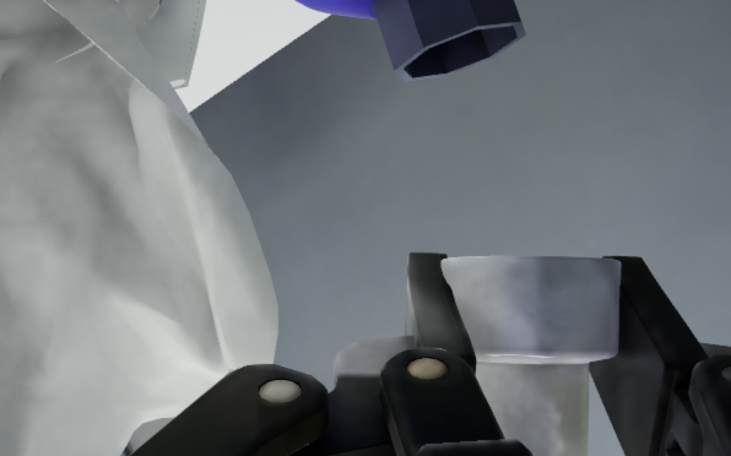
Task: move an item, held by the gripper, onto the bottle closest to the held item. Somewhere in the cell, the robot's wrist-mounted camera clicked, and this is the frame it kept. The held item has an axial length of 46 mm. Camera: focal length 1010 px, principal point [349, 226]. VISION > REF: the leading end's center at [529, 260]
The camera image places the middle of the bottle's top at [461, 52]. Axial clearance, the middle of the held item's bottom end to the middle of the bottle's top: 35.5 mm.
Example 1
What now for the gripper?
Tilt the item's tail end 19° right, pivoting on its leading end. Move the item 3 mm closer to the camera. Then push it straight on.
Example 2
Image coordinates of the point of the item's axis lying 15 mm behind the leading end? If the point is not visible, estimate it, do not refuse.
[529, 353]
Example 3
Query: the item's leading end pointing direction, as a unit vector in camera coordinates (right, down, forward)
[0.02, -1.00, 0.08]
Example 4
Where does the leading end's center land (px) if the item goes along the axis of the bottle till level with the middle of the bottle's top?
[460, 57]
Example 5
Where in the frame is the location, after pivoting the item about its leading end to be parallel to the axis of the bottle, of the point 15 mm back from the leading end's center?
[560, 349]
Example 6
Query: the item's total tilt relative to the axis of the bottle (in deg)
19
